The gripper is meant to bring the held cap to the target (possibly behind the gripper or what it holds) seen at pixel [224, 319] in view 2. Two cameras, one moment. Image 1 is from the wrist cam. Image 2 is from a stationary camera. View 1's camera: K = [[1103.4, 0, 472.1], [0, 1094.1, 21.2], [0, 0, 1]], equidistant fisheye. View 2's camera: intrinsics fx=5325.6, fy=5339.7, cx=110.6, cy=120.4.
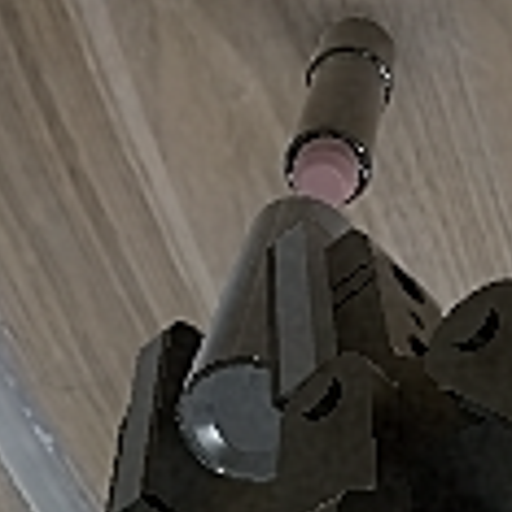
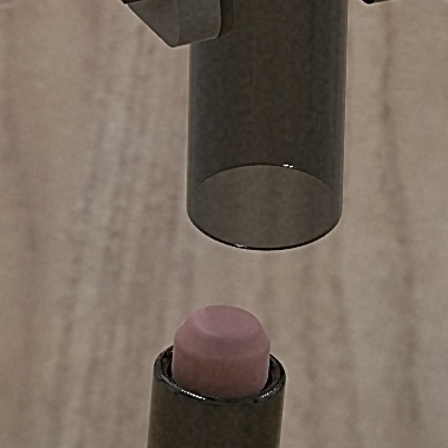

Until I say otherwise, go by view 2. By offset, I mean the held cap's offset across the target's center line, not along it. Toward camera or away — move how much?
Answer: 4.5 mm toward the camera.
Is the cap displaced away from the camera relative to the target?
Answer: Yes
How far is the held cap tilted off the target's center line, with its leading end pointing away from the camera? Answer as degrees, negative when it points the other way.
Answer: +6
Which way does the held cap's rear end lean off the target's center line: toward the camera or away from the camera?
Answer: toward
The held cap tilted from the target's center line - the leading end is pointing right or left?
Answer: right
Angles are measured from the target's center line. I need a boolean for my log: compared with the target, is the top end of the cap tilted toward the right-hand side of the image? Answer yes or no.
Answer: no
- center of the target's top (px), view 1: (322, 185)
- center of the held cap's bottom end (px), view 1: (302, 247)
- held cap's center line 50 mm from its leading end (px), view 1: (259, 399)
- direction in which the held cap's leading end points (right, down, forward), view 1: [-0.04, -0.19, 0.98]
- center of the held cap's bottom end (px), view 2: (264, 207)
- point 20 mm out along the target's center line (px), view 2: (237, 169)
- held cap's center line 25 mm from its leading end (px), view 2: (268, 28)
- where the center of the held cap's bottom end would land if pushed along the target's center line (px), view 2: (255, 304)
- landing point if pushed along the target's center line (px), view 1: (311, 211)
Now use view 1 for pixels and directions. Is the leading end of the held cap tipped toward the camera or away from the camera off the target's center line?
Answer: away
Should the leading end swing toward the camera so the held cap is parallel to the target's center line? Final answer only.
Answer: yes
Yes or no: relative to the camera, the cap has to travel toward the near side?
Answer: Yes
